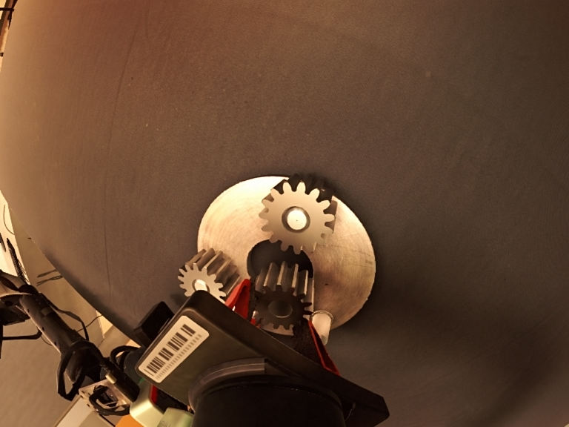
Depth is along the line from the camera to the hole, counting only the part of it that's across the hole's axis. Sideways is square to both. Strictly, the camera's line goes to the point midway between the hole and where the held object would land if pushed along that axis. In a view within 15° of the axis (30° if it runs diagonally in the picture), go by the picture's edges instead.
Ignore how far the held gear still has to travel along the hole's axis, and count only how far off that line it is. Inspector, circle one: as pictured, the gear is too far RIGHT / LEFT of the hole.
Right
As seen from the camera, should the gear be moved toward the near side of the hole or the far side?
near
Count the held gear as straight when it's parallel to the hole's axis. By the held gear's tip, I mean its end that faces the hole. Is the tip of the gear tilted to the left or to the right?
The tip is tilted to the left.
